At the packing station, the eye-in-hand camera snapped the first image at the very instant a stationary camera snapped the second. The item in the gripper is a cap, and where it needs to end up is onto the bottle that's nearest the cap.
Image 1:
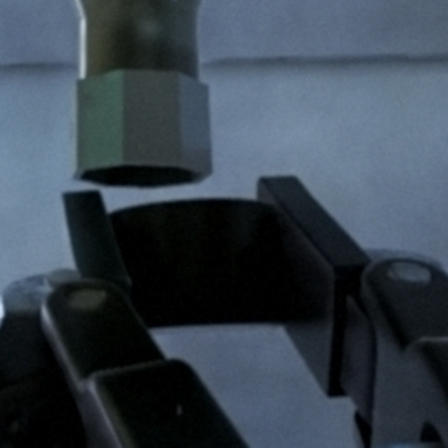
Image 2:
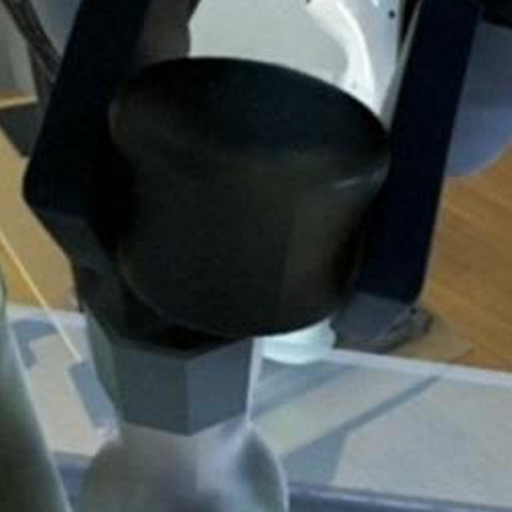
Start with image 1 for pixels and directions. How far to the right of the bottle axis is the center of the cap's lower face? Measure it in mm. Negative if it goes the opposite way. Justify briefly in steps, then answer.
Leading end at (186, 212), bottle at (139, 177)
Gap along the axis ≈ 6.5 mm
Pushed straight on, it lands at (185, 176)
Its miss has a component of 45.4 px right
Scale that way ≈ 5.66 px/mm
Offset = 45.4 / 5.66 = 8.0 mm
Answer: 8.0

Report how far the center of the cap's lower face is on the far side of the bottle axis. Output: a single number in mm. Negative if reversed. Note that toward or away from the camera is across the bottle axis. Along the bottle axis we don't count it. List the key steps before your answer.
Image 1: leading end at (186, 212), bottle at (139, 177)
Image 2: leading end at (239, 260), bottle at (178, 293)
Let g be the gap along the axis, d the offset away from image 1's camera, and s the offset to the right in image 1
s ≈ 8.0 mm
In image 1 it looks 6.3 mm out along the axis: 0.98 g + 0.18 d = 6.3
In image 2 it looks 4.4 mm out along the axis: 0.76 g - 0.64 d - 0.08 s = 4.4
Solving: g = 6.5 mm, d = -0.2 mm
Answer: -0.2

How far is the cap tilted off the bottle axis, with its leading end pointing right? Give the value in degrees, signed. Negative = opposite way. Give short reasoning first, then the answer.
Leading end at (186, 212)
20 mm back along its center line: (198, 330)
If it were straight, that would be at (191, 331)
The difference has a component of 7.0 px right
At about 6.02 px/mm, that's 7.0 / 6.02 = 1.2 mm
Its back end leans asin(1.2 / 20) = 3° that way, so its leading end points left
Answer: -3
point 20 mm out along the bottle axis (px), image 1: (143, 291)
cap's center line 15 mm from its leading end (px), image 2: (254, 152)
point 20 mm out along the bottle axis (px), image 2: (175, 157)
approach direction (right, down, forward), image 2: [-0.12, 0.65, 0.75]
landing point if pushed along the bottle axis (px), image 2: (236, 297)
